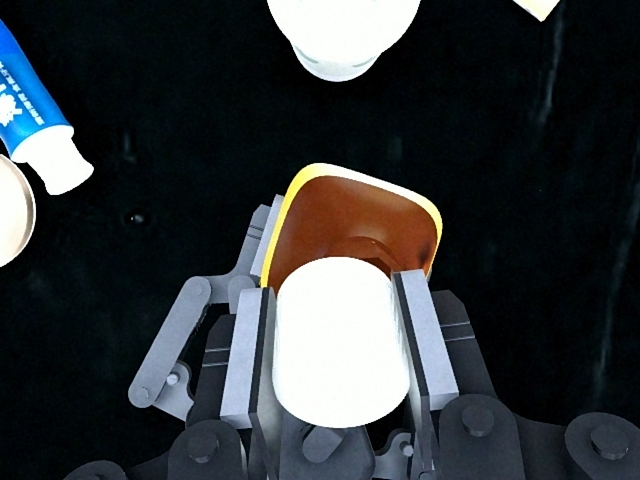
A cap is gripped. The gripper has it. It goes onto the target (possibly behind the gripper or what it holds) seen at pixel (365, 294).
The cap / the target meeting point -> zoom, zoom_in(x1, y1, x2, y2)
zoom_in(240, 190, 470, 420)
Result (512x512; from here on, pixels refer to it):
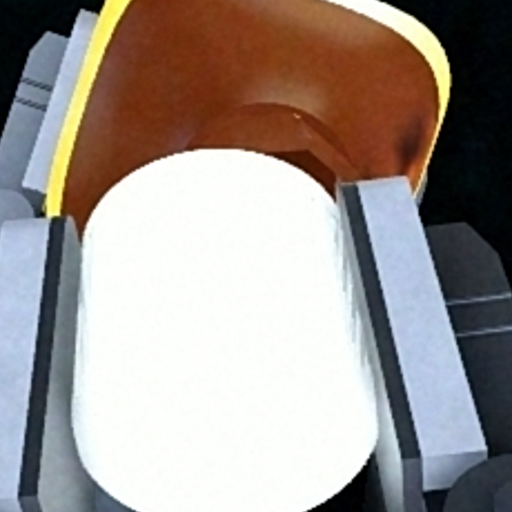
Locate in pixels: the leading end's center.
x=215, y=255
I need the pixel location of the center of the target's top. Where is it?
x=278, y=232
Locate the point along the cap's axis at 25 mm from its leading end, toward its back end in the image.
x=227, y=433
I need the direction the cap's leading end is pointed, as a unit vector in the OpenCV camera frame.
[-0.02, -0.57, 0.82]
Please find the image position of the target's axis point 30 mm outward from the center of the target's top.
x=305, y=304
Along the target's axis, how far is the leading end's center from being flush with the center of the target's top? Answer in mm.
Can't tell exactly when looking along the axis: probably 7 to 23 mm. A side view would help.
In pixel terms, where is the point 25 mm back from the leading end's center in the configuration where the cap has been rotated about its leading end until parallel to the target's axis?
x=224, y=324
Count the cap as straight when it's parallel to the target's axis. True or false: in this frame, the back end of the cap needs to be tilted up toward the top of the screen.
True
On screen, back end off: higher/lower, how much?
Lower, 27°
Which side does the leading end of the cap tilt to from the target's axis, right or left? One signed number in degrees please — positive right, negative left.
-1
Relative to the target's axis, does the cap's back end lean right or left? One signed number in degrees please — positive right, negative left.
1
